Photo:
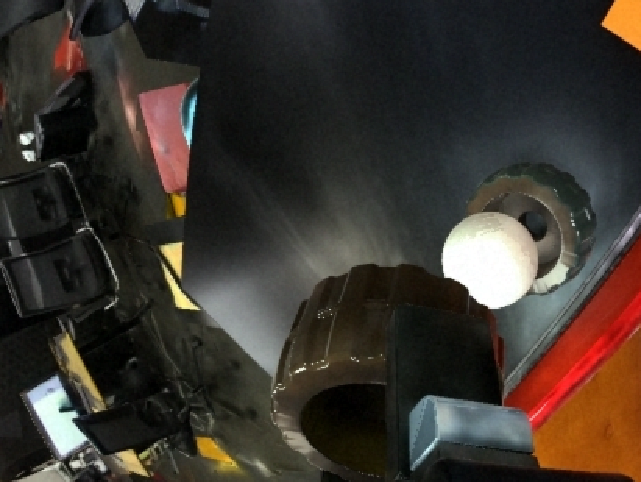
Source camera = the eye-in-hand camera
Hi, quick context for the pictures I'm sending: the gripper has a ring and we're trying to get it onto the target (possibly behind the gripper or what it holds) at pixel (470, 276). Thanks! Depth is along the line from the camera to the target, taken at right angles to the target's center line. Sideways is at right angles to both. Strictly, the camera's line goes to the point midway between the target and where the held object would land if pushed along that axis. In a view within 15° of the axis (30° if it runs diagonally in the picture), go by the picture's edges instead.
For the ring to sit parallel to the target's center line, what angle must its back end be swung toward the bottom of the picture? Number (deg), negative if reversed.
-27
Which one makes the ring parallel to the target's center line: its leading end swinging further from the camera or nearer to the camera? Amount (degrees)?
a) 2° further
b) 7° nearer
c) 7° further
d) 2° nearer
b
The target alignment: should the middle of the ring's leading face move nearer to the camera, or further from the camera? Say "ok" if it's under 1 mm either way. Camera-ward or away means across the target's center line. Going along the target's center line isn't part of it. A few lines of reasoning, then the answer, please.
Leading end at (397, 347), target at (470, 276)
Gap along the axis ≈ 46.6 mm
Pushed straight on, it lands at (466, 288)
Its miss has a component of 10.2 px further from the camera
Scale that way ≈ 2.29 px/mm
Offset = 10.2 / 2.29 = 4.5 mm
So: nearer
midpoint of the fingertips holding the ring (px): (389, 384)
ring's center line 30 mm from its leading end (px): (380, 431)
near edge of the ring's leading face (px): (465, 283)
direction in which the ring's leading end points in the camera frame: [0.18, -0.68, 0.71]
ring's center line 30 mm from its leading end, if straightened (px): (332, 402)
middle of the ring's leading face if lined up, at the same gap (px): (400, 334)
